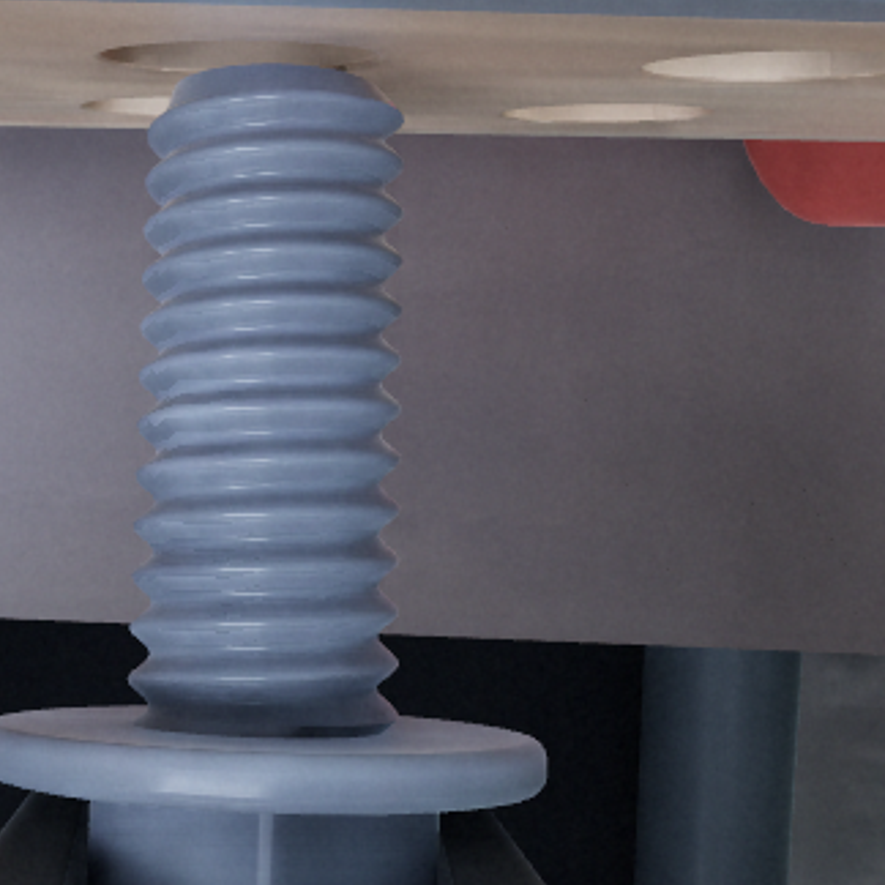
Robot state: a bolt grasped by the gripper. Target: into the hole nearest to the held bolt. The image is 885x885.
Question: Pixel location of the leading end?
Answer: (283, 92)
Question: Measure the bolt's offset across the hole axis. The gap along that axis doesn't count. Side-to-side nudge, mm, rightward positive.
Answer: -2.8 mm
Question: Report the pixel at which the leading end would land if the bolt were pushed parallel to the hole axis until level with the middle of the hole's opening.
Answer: (284, 57)
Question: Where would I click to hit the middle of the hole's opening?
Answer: (238, 57)
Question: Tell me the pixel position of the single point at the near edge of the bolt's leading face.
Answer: (285, 58)
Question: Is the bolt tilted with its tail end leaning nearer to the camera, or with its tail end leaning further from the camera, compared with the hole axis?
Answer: nearer
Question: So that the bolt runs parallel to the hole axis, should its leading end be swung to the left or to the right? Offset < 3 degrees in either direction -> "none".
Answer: none
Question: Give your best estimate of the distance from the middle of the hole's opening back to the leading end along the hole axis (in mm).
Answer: 2.2
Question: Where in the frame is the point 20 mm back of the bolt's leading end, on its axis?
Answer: (276, 413)
